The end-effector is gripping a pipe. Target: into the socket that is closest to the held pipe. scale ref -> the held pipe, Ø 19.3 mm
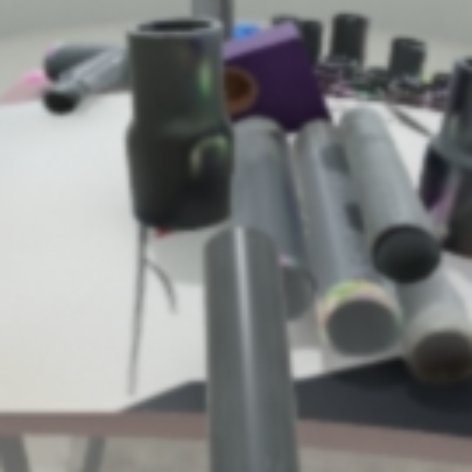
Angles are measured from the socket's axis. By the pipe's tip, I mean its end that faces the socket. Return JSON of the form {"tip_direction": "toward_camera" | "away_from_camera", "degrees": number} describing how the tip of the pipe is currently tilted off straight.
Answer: {"tip_direction": "toward_camera", "degrees": 14}
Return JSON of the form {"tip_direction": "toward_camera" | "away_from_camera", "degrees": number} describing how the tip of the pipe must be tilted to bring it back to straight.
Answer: {"tip_direction": "away_from_camera", "degrees": 14}
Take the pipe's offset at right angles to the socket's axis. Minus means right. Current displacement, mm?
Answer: -4 mm
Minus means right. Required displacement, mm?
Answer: 4 mm
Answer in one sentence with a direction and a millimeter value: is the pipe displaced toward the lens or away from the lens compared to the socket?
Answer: It is displaced 6 mm toward the lens.
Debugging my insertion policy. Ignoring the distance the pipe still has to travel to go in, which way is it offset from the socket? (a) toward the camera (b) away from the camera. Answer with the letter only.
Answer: a
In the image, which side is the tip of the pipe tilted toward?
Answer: Left
